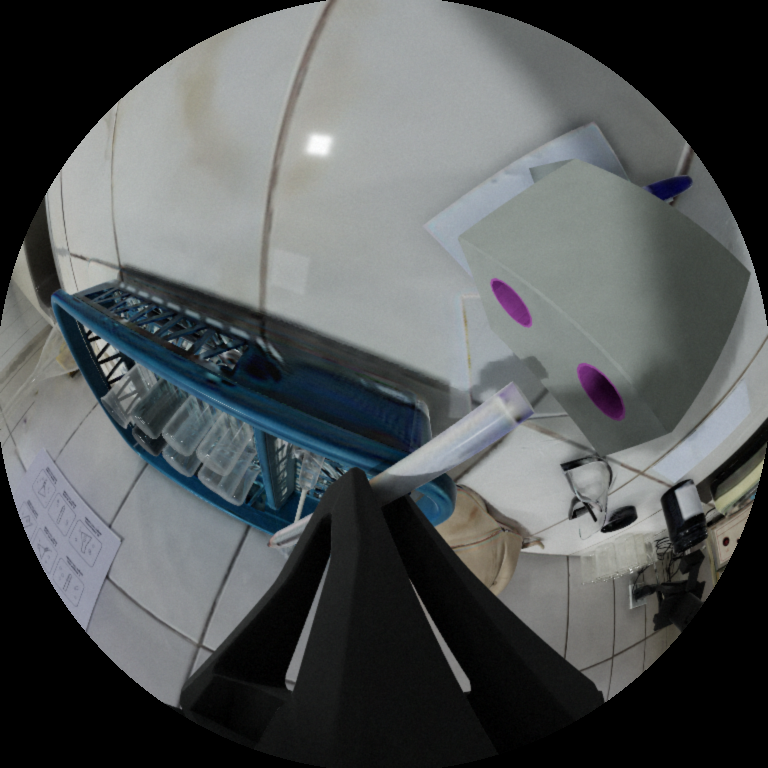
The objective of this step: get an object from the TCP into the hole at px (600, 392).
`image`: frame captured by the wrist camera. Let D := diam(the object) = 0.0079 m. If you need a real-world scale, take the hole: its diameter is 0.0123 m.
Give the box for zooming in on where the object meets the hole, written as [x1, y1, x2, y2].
[410, 240, 670, 500]
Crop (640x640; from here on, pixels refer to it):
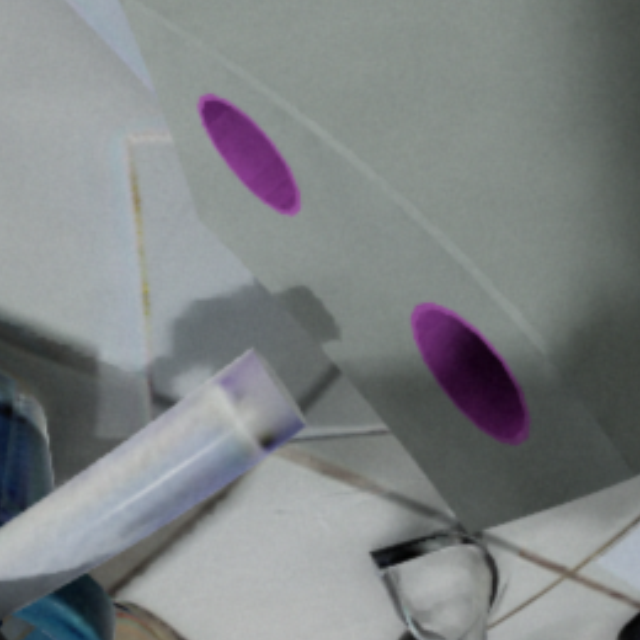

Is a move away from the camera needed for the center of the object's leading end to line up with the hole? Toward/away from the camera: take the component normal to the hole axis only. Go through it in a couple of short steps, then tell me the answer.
Leading end at x=280, y=386, hole at x=468, y=375
Gap along the axis ≈ 12.0 mm
Pushed straight in, it lands at x=383, y=294
Its miss has a component of 15.1 px away from the camera
Scale that way ≈ 4.57 px/mm
Offset = 15.1 / 4.57 = 3.3 mm
Final answer: no

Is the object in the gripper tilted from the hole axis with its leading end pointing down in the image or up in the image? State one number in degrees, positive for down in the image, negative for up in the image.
4

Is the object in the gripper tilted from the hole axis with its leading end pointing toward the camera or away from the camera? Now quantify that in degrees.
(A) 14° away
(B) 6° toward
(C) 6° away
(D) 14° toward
D
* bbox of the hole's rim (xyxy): [415, 308, 524, 438]
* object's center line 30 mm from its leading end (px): x=14, y=566
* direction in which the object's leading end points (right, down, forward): [0.66, -0.60, -0.45]
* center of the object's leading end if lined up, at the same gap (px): x=359, y=478
